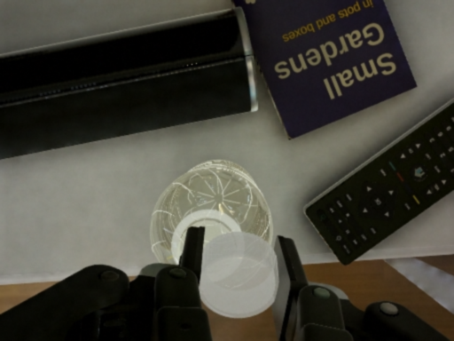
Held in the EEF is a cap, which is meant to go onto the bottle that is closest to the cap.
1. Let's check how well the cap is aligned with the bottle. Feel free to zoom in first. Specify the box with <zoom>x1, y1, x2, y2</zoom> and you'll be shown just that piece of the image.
<zoom>140, 111, 370, 341</zoom>
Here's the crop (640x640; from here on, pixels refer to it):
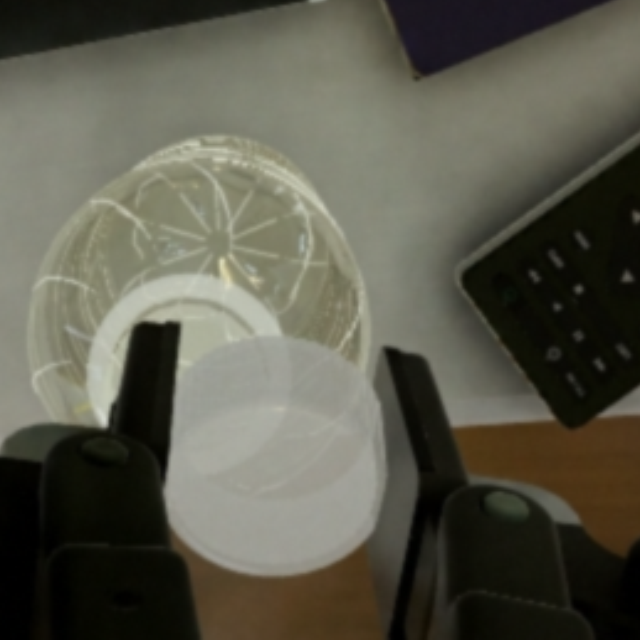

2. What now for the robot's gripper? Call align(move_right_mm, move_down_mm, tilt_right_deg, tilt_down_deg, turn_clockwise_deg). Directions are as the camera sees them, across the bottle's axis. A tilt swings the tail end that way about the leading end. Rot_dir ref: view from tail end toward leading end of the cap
align(-12.6, 0.3, 0, -23, 0)

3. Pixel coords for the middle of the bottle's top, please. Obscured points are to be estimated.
[184, 397]

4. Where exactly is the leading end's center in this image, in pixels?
[272, 425]

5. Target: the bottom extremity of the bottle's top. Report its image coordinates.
[184, 479]

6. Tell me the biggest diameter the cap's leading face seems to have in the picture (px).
220 px

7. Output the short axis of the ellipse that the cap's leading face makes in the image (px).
176 px

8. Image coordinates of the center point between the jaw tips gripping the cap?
[271, 400]

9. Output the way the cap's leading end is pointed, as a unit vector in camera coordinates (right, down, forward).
[0.01, -0.45, 0.89]

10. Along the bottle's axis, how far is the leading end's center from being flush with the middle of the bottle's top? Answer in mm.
Unclear from nearly end-on: probably 9 to 30 mm. A side view would settle it.

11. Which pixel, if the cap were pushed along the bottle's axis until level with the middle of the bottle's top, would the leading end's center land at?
[271, 396]

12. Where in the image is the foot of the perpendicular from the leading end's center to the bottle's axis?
[177, 427]
